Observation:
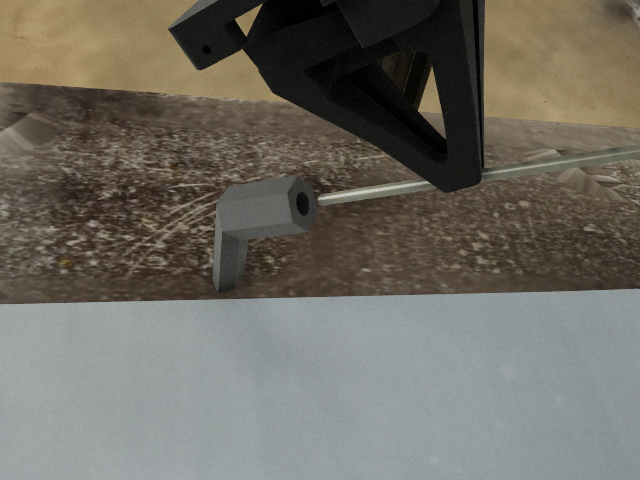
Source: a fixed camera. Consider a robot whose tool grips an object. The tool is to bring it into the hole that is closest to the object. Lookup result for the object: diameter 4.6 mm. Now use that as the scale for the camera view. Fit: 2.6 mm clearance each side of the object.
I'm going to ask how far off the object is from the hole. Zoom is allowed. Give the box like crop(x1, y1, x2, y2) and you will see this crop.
crop(270, 150, 390, 270)
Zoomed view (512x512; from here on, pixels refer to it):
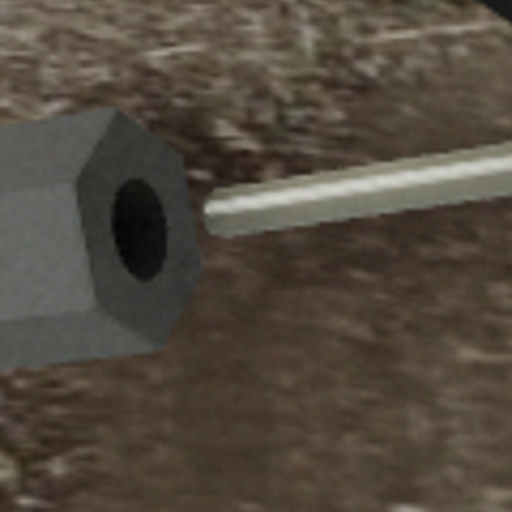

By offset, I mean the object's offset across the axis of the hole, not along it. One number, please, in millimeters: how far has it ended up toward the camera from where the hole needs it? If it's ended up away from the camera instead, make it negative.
-5 mm

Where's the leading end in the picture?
(211, 214)

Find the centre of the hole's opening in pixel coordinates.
(140, 229)

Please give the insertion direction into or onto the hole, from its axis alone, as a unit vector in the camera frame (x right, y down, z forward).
[-0.86, 0.09, 0.51]

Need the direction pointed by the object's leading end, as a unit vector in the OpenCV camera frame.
[-0.86, 0.10, 0.50]

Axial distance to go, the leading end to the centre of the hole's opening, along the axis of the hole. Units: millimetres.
5 mm

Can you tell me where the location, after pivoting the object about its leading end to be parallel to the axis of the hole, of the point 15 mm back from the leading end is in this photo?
(350, 194)

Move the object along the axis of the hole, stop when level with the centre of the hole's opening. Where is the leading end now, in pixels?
(169, 220)
